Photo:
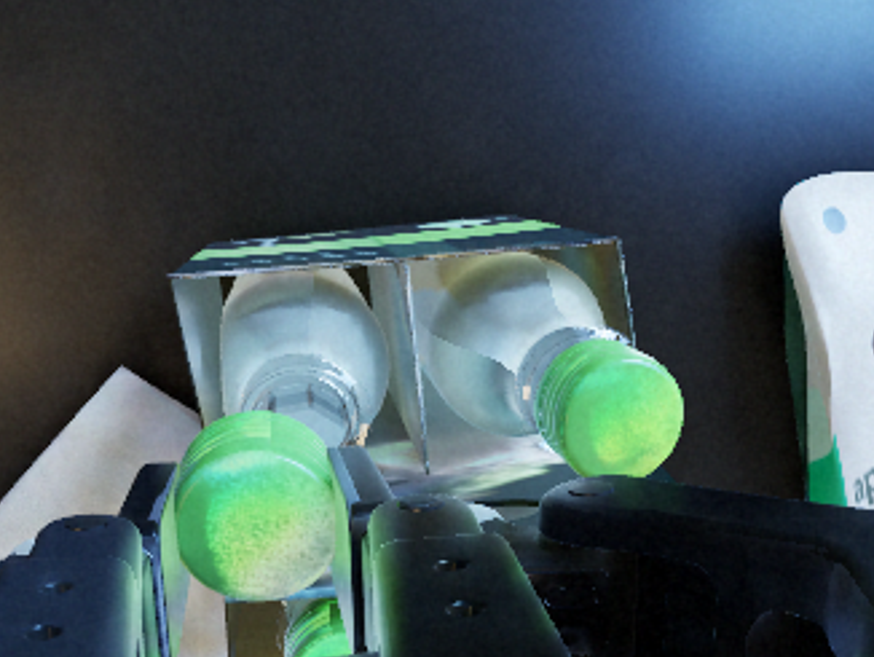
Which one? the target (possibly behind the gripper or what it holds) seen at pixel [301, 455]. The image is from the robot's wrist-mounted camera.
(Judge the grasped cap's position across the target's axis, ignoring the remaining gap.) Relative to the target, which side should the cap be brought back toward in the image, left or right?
Right
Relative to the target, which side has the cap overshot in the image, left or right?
Left
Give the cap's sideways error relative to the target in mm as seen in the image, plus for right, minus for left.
-7 mm
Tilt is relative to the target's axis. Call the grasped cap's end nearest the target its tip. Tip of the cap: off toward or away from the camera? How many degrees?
Toward, 3°
